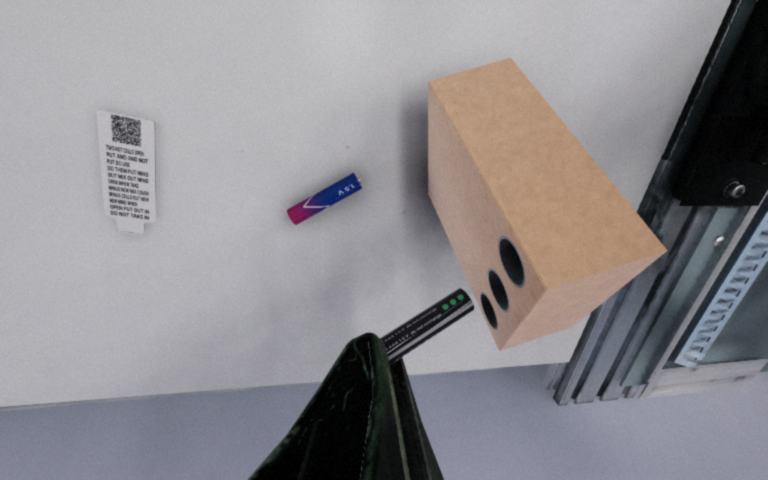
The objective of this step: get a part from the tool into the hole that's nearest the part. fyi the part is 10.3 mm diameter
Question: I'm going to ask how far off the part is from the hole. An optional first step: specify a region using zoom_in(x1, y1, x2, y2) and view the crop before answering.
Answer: zoom_in(380, 210, 580, 410)
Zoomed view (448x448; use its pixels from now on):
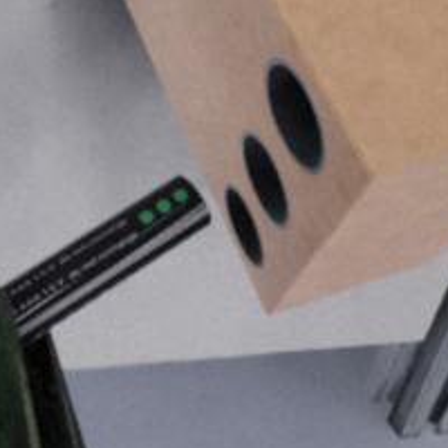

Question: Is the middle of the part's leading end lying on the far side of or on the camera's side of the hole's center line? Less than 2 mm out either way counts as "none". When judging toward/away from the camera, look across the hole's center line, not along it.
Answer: none

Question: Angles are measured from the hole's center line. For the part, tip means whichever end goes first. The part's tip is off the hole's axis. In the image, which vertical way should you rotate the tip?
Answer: Down

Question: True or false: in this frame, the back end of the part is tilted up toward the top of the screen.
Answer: False

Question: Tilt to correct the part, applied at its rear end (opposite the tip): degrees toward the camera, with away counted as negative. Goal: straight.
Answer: -5°

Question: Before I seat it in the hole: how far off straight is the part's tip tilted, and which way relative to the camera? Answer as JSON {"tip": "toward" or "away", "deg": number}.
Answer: {"tip": "away", "deg": 5}
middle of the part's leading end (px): (194, 197)
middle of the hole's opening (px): (264, 179)
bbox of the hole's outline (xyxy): [243, 135, 286, 224]
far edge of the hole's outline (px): (251, 183)
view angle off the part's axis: 73°
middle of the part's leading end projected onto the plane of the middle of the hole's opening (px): (262, 176)
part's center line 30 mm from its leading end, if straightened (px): (32, 249)
